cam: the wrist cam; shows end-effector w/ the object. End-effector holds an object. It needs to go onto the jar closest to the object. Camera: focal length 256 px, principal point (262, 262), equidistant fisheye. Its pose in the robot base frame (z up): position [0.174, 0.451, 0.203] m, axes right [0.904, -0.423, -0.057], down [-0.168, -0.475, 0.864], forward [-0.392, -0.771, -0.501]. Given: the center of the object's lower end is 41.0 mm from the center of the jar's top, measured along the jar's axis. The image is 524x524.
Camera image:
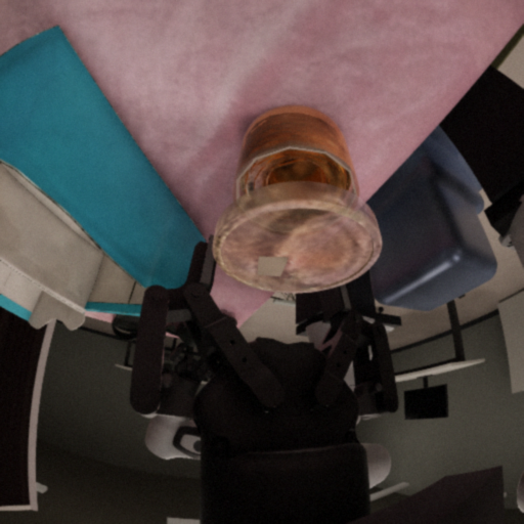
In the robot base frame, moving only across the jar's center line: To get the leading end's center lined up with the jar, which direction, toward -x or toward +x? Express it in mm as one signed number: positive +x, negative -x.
-1.9
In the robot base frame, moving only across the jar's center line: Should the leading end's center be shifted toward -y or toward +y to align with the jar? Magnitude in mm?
-y, 6.6 mm
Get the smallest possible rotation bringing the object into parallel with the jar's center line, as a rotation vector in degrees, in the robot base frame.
[0, -1, 0]
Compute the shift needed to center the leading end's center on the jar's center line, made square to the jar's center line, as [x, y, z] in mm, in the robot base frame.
[-1.9, -6.6, 0.0]
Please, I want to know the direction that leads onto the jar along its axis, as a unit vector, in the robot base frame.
[0.00, 0.00, -1.00]
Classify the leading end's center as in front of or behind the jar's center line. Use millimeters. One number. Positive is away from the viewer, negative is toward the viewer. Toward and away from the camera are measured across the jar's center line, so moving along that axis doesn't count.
-6.8
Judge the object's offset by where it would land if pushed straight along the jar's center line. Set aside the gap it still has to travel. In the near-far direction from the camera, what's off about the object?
It's too near the camera.
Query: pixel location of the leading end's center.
(297, 242)
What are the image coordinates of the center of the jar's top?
(296, 197)
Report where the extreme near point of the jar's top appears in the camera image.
(293, 147)
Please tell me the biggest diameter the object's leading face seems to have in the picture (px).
163 px
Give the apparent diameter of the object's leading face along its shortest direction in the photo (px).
98 px
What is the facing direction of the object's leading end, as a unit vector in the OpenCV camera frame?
[0.04, -0.86, 0.50]
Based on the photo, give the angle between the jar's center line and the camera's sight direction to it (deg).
45°
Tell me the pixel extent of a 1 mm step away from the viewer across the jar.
1.1
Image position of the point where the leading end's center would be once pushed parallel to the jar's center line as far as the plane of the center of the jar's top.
(295, 190)
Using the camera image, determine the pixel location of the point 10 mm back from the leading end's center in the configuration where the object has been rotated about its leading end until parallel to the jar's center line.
(297, 258)
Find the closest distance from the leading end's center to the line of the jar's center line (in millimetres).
6.8 mm
